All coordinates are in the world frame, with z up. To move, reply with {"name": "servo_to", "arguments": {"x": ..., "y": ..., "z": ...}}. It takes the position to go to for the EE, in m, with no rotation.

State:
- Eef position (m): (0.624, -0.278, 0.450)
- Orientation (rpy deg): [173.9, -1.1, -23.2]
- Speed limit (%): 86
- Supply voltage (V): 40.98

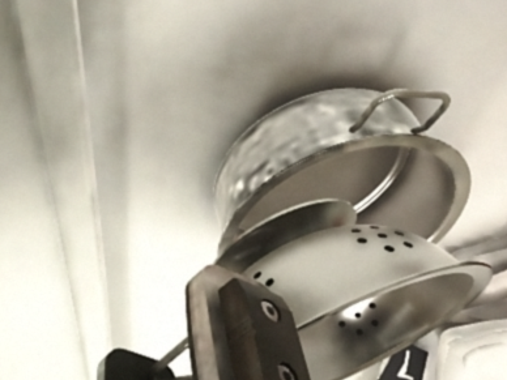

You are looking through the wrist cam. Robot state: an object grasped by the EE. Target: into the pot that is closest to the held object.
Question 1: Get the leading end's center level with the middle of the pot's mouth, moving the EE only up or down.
{"name": "servo_to", "arguments": {"x": 0.624, "y": -0.278, "z": 0.435}}

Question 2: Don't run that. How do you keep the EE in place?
{"name": "servo_to", "arguments": {"x": 0.624, "y": -0.278, "z": 0.450}}

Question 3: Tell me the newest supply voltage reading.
40.98 V
